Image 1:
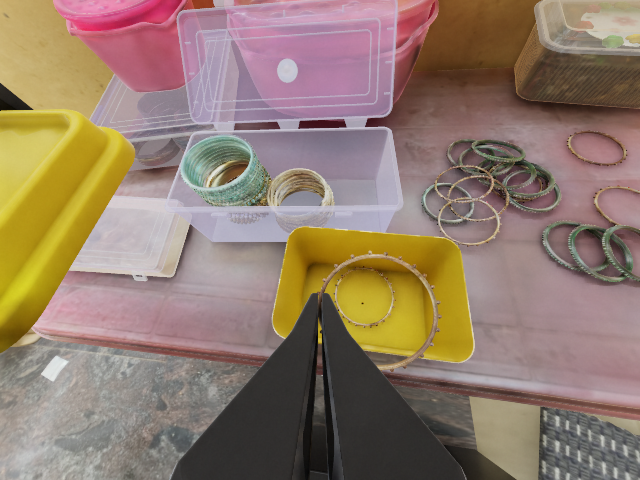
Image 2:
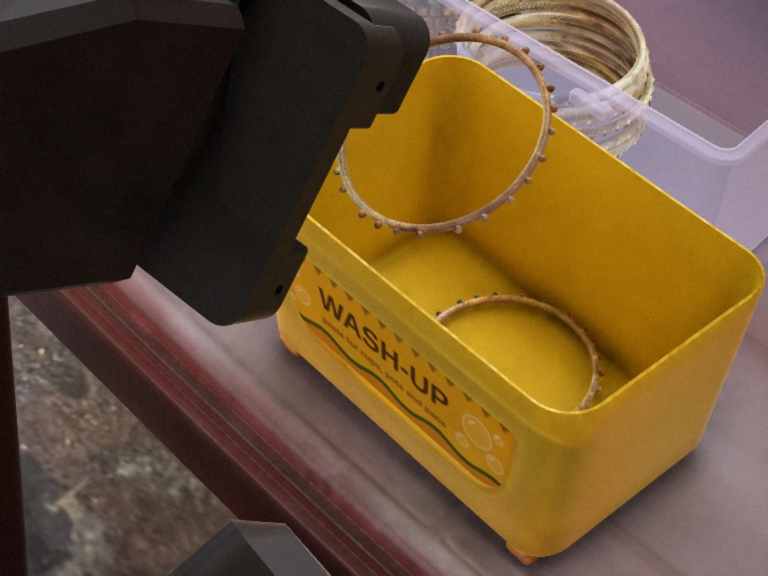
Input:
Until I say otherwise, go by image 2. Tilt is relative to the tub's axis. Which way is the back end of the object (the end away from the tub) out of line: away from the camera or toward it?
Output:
Toward it

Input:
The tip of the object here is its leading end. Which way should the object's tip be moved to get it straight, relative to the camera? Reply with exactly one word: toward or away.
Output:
toward

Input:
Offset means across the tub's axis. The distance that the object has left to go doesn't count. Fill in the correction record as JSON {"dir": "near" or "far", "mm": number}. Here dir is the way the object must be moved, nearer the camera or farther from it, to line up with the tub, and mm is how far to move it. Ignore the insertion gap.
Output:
{"dir": "far", "mm": 18.0}

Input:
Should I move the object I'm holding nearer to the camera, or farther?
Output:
I should move it farther.

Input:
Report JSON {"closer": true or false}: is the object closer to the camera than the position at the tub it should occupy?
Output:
{"closer": true}

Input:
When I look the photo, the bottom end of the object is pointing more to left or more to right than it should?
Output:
right

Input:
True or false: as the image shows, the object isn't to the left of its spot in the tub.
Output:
False
